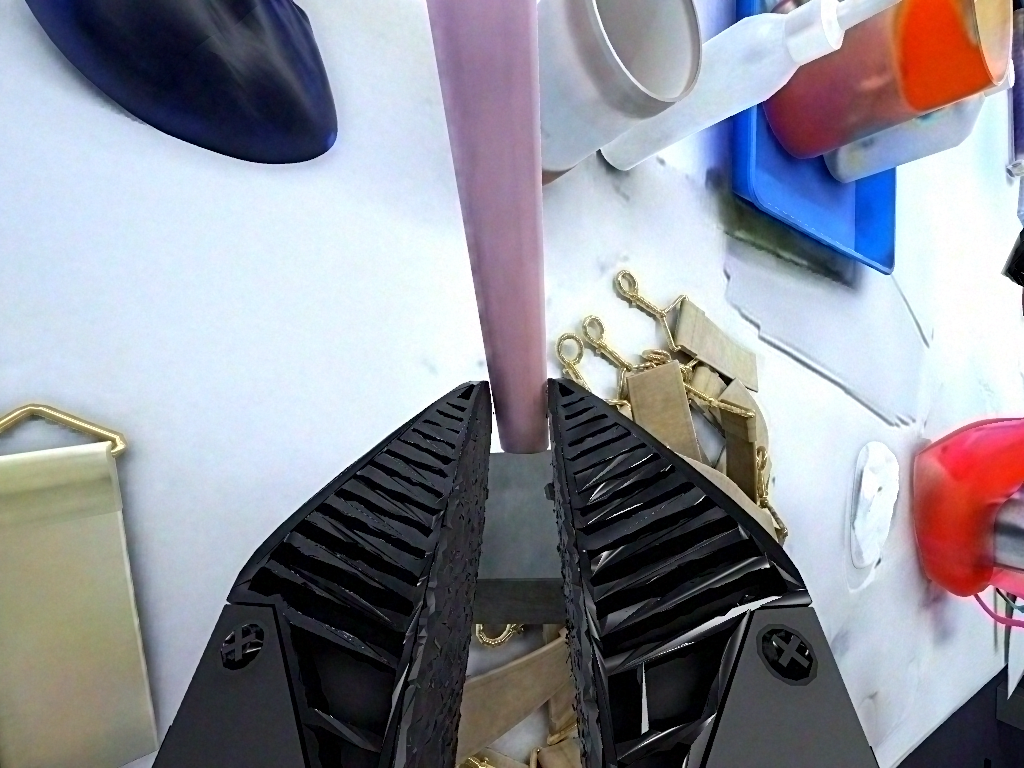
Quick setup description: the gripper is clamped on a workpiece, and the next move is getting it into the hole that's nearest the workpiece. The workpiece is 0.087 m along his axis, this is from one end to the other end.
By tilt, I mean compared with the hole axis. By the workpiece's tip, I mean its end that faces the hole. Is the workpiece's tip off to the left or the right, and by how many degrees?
The left, 5°

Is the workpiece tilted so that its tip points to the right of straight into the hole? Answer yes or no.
no

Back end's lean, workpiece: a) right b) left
a

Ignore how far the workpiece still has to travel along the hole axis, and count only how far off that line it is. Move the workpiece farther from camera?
Yes

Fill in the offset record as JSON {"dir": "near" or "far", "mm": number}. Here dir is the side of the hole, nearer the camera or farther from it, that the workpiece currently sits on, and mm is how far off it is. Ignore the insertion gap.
{"dir": "near", "mm": 1.2}

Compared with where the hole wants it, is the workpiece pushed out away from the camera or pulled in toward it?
Pulled in

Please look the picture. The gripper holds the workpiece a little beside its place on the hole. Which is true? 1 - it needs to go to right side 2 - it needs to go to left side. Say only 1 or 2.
1
